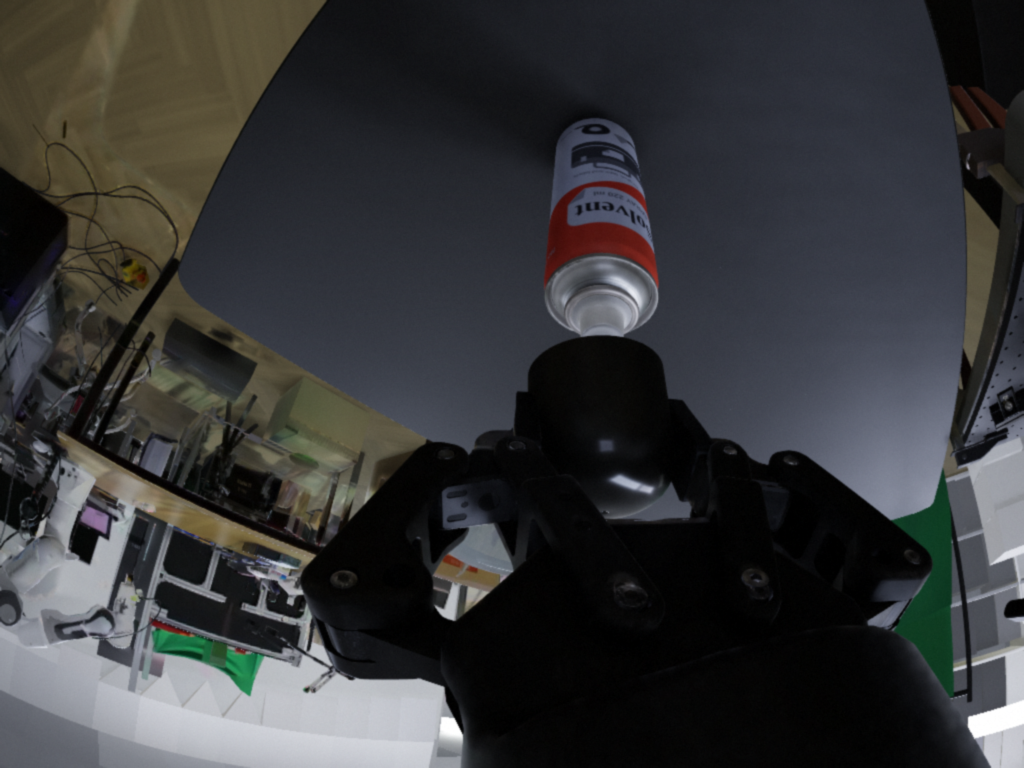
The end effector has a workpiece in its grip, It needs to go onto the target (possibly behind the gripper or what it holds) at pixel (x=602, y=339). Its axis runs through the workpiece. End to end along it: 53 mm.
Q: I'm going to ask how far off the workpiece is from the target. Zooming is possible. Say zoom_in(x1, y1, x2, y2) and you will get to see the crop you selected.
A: zoom_in(440, 280, 760, 600)
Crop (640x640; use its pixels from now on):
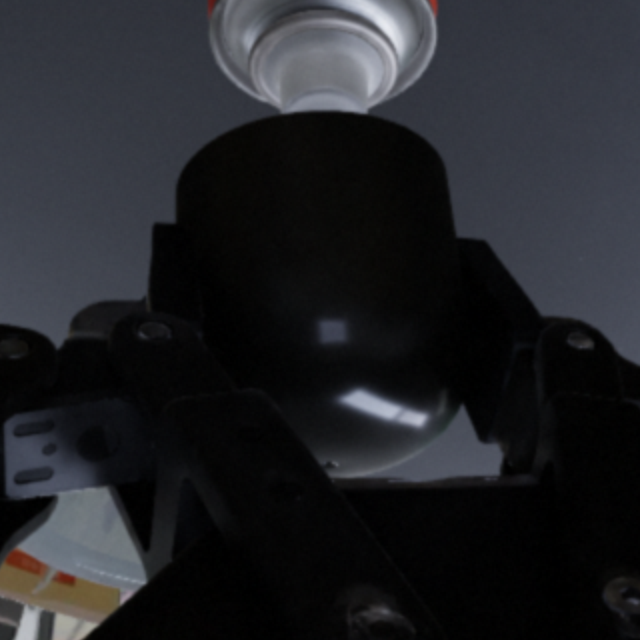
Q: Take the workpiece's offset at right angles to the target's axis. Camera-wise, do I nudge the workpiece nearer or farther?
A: farther
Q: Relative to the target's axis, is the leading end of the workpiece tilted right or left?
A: left
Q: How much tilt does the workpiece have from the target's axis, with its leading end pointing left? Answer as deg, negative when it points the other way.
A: 4
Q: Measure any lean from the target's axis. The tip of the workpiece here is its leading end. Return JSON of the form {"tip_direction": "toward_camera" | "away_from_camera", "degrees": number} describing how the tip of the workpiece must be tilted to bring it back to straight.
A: {"tip_direction": "away_from_camera", "degrees": 2}
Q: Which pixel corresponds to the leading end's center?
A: [312, 195]
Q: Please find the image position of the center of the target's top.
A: [324, 119]
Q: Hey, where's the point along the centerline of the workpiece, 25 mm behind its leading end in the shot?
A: [319, 312]
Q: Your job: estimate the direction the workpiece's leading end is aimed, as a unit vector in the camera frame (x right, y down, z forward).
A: [0.04, -0.84, 0.54]
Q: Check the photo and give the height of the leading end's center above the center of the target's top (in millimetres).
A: 20.0
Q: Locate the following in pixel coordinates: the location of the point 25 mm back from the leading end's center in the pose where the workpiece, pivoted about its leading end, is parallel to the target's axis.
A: [309, 311]
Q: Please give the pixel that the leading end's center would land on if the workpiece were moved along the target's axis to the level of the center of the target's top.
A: [312, 114]
